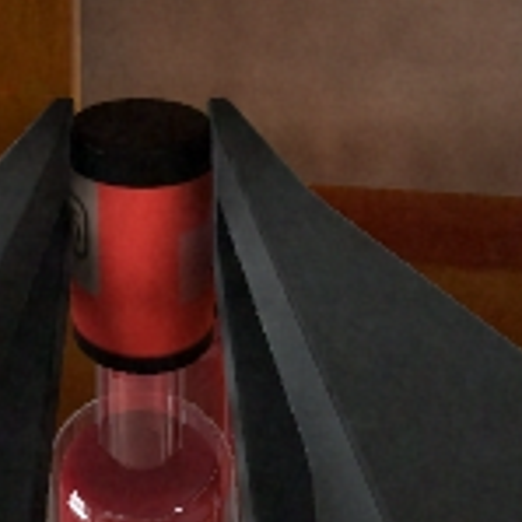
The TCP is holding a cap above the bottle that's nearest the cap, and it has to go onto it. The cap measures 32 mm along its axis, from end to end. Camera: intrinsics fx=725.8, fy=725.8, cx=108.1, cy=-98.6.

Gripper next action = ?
Tilt the cap's top 6 degrees farther from the camera, pivoting on its lower end. Move the cap 1 mm left. Then guide it straight on.
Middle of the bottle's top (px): (139, 355)
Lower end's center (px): (142, 324)
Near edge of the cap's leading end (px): (143, 375)
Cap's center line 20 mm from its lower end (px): (141, 196)
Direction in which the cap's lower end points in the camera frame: [0.01, 1.00, 0.06]
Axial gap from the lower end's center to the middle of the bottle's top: 4 mm
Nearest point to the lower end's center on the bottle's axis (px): (139, 325)
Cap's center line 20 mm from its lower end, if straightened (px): (141, 191)
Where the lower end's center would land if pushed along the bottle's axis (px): (143, 354)
